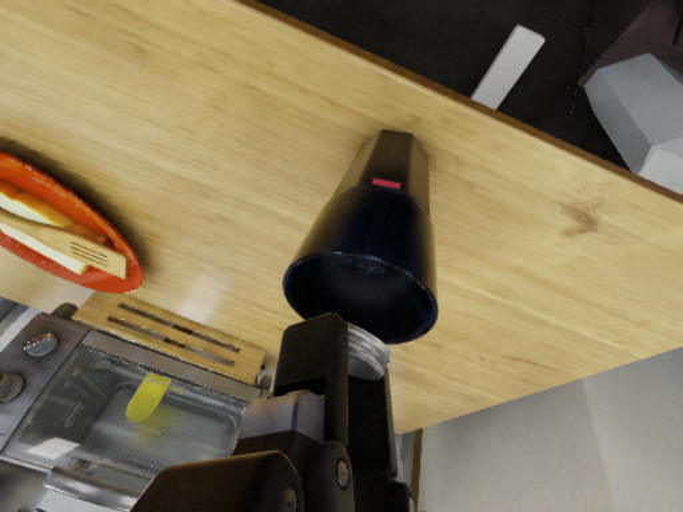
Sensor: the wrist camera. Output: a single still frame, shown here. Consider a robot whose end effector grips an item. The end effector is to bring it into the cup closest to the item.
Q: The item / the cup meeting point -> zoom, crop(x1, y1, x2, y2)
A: crop(160, 92, 580, 512)
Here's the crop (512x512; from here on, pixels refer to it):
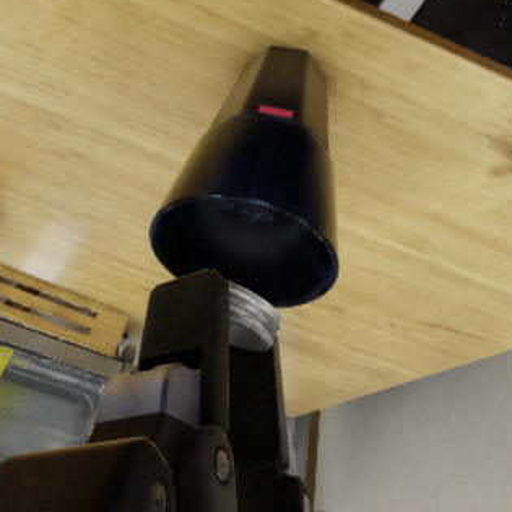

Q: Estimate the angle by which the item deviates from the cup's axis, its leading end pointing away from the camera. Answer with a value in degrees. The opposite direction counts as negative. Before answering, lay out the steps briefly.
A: If it were straight, the item would be seen about 64° from end-on
It's seen about 73° from end-on
Its rear end leans 73 - 64 = 9° away from the camera, so its leading end points toward the camera
So: -9

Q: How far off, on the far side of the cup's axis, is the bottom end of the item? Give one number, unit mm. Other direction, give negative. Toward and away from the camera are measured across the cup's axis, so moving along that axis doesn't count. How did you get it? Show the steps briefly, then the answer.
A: Leading end at (231, 300), cup at (239, 261)
Gap along the axis ≈ 30.7 mm
Pushed straight in, it lands at (250, 221)
Its miss has a component of 41.0 px toward the camera
Scale that way ≈ 1.52 px/mm
Offset = 41.0 / 1.52 = 27.0 mm
So: -27.0

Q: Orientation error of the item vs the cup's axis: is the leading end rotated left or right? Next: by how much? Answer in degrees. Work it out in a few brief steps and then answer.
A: Leading end at (231, 300)
10 mm back along its center line: (218, 332)
If it were straight, that would be at (224, 332)
The difference has a component of 6.0 px left
At about 3.54 px/mm, that's 6.0 / 3.54 = 1.7 mm
Its rear end leans asin(1.7 / 10) = 10° that way, so its leading end points right
So: right, 10 deg

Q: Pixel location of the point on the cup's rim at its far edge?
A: (229, 301)

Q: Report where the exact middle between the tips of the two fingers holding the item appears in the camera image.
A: (215, 309)

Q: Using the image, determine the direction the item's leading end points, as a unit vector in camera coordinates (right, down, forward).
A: [0.40, -0.77, 0.49]
